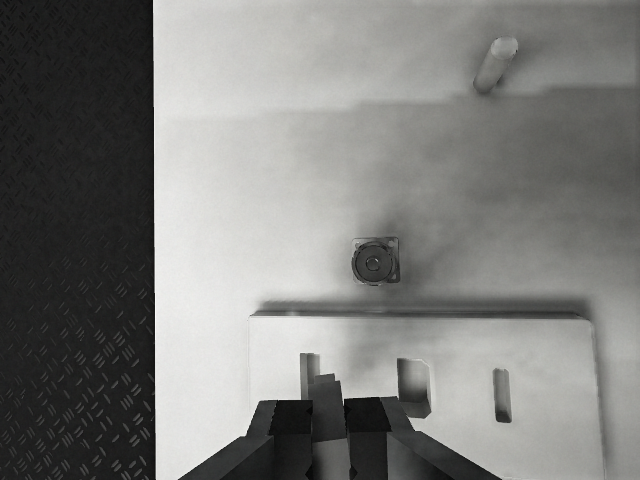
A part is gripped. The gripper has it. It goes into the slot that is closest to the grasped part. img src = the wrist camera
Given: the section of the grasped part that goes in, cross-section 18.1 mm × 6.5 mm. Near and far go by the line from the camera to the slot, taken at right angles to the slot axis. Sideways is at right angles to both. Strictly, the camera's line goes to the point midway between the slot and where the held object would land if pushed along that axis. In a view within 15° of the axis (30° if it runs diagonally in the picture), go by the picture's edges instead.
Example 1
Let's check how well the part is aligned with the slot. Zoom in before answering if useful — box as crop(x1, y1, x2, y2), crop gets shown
crop(220, 310, 390, 480)
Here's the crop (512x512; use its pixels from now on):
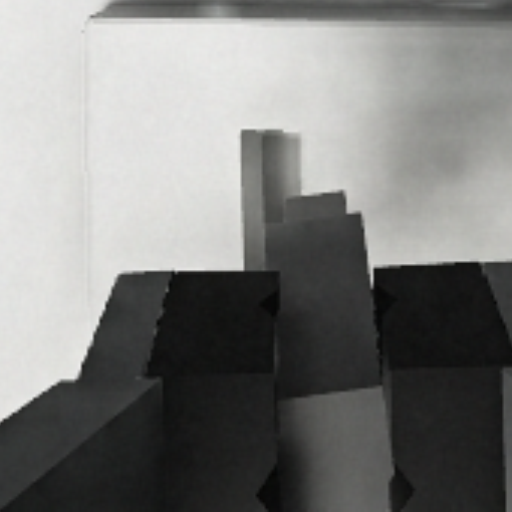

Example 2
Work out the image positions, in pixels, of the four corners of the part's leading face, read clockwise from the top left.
x=284, y=198, x=344, y=190, x=368, y=361, x=307, y=370

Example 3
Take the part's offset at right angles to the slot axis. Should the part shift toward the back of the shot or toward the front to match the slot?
Toward the back

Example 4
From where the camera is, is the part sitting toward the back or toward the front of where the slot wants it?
front

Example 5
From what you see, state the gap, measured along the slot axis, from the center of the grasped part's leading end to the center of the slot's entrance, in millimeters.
14.1 mm

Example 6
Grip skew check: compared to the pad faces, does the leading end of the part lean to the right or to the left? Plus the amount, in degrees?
right, 0.1 degrees

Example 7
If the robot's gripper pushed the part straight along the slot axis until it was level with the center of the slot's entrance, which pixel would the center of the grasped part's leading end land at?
x=348, y=221

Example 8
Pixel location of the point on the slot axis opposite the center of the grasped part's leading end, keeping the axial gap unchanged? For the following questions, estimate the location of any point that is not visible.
x=240, y=271

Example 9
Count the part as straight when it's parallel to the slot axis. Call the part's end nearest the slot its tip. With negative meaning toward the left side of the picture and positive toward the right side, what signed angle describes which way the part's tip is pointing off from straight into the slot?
-11.5°

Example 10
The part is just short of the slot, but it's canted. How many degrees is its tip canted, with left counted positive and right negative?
+11.5°

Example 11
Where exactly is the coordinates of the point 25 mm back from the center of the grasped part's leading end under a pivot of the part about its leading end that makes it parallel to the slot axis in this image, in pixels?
x=265, y=439

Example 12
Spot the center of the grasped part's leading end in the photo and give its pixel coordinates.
x=326, y=279

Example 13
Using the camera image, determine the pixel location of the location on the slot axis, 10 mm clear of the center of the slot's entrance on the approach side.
x=250, y=253

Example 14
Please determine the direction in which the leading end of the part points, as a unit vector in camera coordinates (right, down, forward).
[0.00, 0.03, 1.00]

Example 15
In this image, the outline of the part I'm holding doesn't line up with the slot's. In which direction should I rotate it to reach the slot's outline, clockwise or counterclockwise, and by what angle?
Clockwise, 5.7°.

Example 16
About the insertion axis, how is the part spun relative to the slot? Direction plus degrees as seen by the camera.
CCW 5.7°

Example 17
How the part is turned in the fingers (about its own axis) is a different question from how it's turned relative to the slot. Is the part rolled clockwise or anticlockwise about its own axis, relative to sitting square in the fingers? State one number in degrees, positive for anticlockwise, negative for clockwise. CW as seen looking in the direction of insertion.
6.0

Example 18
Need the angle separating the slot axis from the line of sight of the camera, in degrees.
27.2 degrees

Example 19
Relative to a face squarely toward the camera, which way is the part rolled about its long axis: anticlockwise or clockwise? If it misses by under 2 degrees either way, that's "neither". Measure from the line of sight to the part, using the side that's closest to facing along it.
anticlockwise

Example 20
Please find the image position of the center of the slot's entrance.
x=272, y=215
